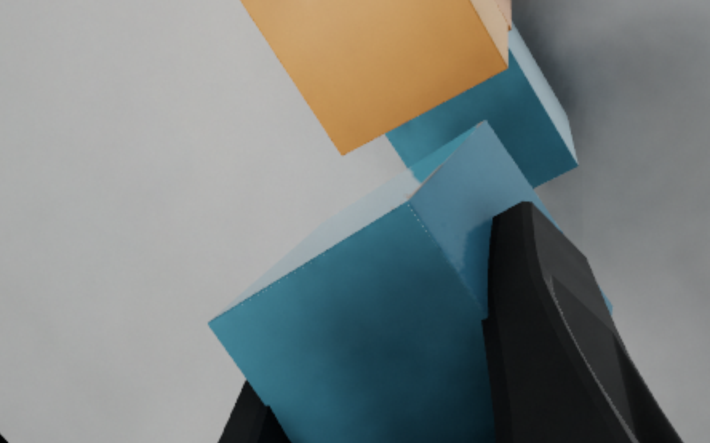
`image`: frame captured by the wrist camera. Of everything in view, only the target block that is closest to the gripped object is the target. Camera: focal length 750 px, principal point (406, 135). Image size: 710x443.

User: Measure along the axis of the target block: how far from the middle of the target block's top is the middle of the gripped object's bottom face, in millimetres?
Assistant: 62.3 mm

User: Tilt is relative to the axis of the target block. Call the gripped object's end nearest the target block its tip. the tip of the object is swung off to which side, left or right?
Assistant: right

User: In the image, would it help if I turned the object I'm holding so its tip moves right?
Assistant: No

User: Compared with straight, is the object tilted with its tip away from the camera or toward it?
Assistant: It's tilted with its tip away from the camera.

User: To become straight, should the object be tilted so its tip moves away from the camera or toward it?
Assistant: It should be tilted so its tip moves toward the camera.

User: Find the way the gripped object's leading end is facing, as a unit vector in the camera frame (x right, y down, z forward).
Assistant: [0.34, -0.28, 0.90]

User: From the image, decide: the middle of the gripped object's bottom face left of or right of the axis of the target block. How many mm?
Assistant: Right, 0.1 mm

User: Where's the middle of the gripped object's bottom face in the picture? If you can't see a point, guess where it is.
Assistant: (460, 261)

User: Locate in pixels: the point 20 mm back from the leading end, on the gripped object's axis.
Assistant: (426, 315)

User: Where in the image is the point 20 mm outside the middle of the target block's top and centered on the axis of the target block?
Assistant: (470, 169)

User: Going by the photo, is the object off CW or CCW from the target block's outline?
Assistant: It's off 6° CCW.

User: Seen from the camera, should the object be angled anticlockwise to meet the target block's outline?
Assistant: No

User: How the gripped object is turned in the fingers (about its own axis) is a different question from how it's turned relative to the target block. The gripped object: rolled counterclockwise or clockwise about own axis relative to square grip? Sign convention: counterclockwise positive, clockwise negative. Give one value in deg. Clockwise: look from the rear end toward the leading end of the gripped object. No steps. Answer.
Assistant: 6

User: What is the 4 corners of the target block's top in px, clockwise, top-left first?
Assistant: (369, 112), (503, 36), (580, 166), (448, 232)

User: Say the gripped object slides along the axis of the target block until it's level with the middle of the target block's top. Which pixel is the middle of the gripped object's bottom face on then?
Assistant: (474, 140)

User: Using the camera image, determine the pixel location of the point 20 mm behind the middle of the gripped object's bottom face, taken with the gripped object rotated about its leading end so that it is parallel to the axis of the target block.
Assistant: (453, 325)
